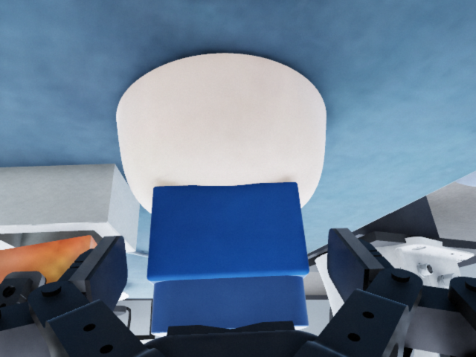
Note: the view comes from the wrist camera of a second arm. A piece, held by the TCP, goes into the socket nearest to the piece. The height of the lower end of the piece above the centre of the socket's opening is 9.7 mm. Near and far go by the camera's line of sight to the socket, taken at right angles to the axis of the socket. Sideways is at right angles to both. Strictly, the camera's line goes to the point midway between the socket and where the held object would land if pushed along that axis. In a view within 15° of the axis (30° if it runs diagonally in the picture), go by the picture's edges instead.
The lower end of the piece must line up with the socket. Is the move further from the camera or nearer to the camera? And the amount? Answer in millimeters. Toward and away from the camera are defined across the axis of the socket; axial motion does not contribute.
Hard to tell from this view: somewhere between 3 mm nearer and 7 mm further. A closer look or another angle would help.
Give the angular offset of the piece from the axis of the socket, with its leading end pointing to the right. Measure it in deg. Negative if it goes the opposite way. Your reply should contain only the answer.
-1
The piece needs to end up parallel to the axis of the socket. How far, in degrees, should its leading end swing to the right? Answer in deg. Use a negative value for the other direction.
1
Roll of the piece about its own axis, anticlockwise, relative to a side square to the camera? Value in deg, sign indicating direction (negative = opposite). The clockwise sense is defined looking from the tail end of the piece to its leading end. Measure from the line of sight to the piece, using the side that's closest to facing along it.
27
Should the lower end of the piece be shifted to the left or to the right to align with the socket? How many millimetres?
0 mm
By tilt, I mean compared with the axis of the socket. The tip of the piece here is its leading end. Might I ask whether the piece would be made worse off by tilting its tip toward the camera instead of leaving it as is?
No
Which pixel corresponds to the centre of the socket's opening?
[53, 240]
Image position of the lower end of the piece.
[51, 254]
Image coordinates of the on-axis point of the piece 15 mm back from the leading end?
[48, 274]
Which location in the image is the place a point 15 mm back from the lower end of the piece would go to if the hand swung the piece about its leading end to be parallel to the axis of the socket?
[47, 276]
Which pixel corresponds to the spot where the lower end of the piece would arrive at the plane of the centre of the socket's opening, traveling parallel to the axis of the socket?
[54, 240]
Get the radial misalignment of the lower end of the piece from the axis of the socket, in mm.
1 mm
